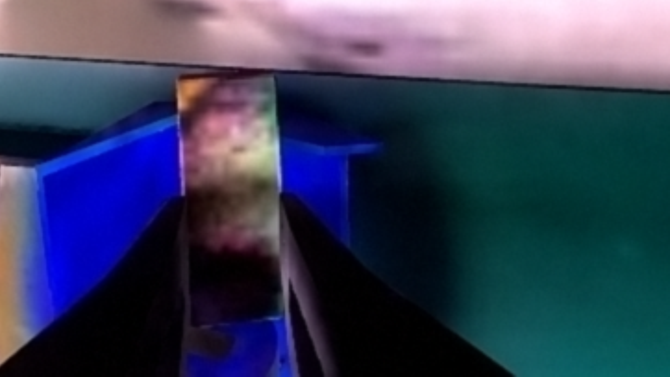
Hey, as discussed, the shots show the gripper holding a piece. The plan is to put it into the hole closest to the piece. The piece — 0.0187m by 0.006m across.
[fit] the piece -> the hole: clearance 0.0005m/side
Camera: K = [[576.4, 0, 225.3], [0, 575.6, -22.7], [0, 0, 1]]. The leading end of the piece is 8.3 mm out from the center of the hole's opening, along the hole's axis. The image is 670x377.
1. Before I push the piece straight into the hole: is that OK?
Not yet. Tilt the piece's tail end 5° to the near side, pivoting on its leading end. Roll it 24° clockwise, as seen from its tail end. Move the piece 10 mm left and 5 mm to the far side. Then slide it straight in.
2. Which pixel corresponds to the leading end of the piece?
(236, 315)
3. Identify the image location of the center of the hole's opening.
(185, 338)
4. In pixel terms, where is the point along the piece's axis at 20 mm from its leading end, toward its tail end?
(231, 213)
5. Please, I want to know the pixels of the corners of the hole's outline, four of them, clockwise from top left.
(149, 316), (237, 335), (226, 361), (134, 340)
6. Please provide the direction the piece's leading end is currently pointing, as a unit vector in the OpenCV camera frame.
[0.04, 1.00, 0.04]
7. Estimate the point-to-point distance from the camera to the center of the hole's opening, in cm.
13.9 cm
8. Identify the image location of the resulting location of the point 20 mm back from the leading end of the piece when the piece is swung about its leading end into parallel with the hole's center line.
(234, 217)
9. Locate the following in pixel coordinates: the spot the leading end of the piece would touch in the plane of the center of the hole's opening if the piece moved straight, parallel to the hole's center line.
(236, 354)
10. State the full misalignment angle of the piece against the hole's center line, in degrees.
5
